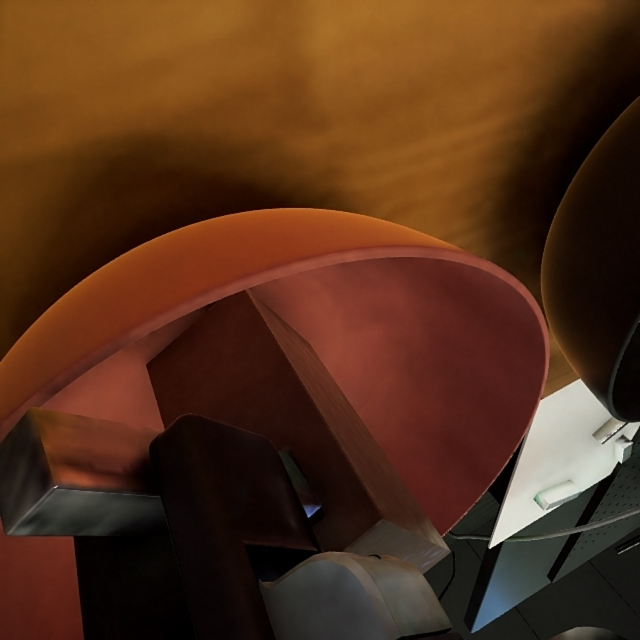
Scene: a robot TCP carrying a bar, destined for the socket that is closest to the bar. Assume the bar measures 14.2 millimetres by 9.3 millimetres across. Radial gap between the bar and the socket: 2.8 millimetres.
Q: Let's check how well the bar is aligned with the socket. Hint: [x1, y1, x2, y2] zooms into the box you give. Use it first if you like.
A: [50, 250, 440, 640]
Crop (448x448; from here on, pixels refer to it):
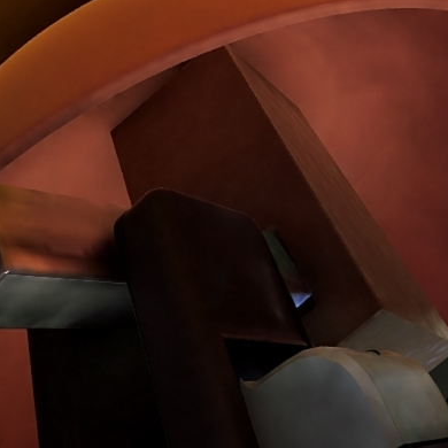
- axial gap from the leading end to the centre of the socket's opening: 0.0036 m
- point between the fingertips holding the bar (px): (147, 257)
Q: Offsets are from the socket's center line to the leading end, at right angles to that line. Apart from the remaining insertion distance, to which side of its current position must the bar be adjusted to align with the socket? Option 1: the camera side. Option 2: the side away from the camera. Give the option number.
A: 2
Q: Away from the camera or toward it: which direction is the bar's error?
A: Toward the camera.
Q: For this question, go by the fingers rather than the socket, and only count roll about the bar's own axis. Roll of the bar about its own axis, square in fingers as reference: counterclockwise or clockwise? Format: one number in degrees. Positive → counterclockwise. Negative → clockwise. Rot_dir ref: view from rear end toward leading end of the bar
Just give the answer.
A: +6
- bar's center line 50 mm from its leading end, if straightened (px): (51, 180)
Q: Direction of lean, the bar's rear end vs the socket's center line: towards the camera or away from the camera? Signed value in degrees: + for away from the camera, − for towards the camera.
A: -3
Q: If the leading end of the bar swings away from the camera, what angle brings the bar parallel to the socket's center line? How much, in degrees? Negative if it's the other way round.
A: -3
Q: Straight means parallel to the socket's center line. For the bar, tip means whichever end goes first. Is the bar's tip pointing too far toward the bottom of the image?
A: No
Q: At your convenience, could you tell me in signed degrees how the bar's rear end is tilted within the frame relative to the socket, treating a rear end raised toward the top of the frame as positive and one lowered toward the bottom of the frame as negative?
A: -10°
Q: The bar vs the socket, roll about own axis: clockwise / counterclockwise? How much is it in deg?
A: counterclockwise, 4°
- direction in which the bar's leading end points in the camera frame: [0.50, 0.33, 0.80]
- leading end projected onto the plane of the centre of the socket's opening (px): (286, 283)
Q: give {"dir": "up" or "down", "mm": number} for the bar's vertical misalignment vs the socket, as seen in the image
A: {"dir": "up", "mm": 1.9}
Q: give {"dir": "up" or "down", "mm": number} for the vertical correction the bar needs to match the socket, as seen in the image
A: {"dir": "down", "mm": 1.9}
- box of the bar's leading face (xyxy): [241, 232, 314, 328]
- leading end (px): (276, 278)
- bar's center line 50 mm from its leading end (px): (29, 258)
